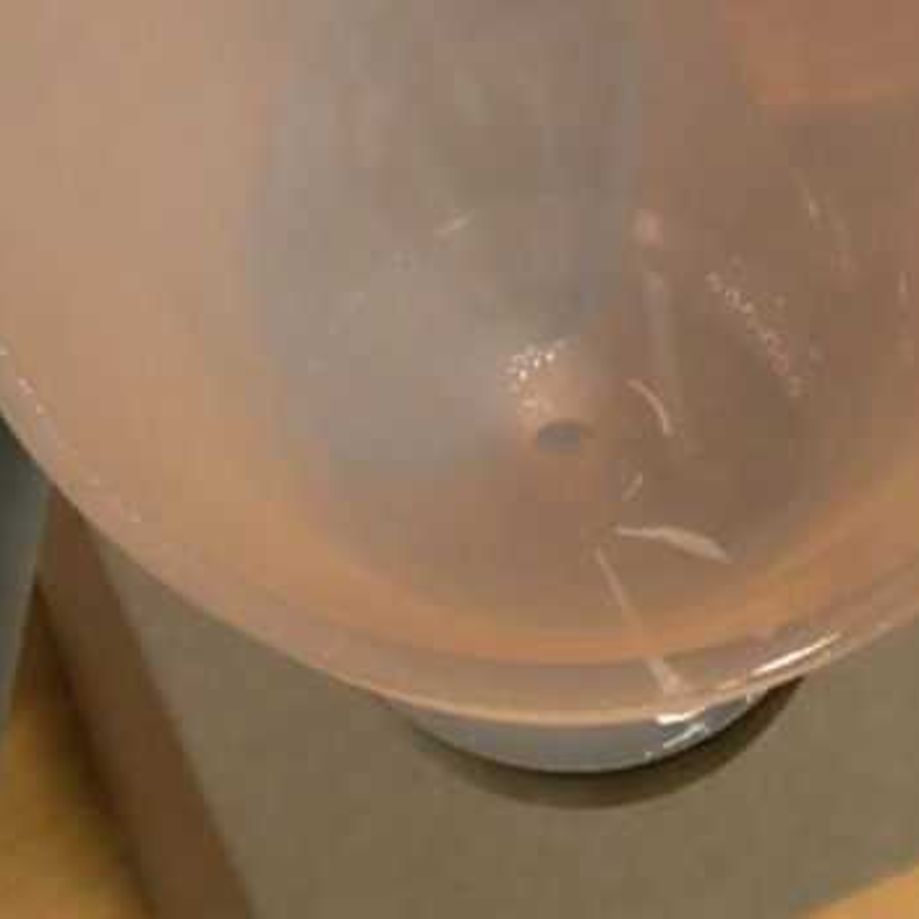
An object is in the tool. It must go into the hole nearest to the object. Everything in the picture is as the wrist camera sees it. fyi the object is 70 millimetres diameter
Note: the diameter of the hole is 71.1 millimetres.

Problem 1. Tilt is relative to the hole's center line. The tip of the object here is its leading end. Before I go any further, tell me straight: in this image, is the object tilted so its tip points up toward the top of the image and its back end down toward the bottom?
No
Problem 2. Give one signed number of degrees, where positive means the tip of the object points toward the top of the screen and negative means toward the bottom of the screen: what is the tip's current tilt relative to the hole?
-13
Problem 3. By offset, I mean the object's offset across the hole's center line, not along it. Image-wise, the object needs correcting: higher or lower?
Lower
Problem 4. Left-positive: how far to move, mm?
-1.3 mm
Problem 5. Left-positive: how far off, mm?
1.3 mm
